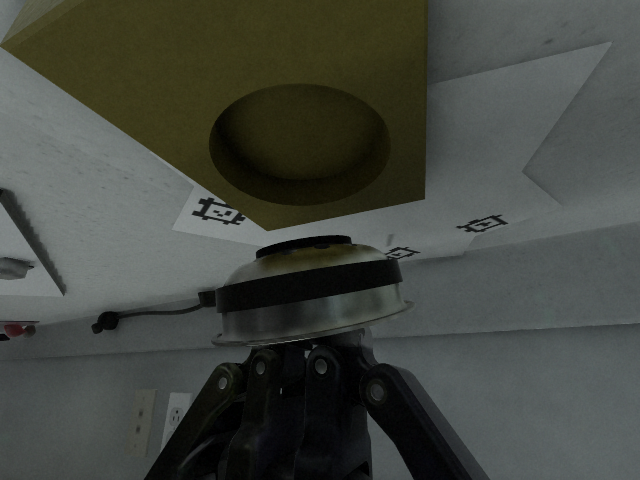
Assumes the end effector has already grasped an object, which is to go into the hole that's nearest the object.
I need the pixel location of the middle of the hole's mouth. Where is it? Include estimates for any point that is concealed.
[302, 163]

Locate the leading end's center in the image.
[304, 246]

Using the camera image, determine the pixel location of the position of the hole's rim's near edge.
[300, 83]

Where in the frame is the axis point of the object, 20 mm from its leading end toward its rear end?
[311, 292]

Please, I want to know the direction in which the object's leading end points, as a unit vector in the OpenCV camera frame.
[-0.16, -0.97, 0.17]

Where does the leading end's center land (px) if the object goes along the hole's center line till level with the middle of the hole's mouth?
[302, 173]

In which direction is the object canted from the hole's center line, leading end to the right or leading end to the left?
Left

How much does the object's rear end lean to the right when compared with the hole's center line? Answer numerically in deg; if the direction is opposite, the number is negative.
7.2

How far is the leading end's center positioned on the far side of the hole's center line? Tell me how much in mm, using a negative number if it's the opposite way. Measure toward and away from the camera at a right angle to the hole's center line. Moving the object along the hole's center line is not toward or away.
8

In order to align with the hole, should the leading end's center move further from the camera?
No

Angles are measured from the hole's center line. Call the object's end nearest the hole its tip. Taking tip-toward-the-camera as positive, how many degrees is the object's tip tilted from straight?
11.2 degrees

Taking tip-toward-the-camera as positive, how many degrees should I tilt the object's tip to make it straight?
-11.2 degrees
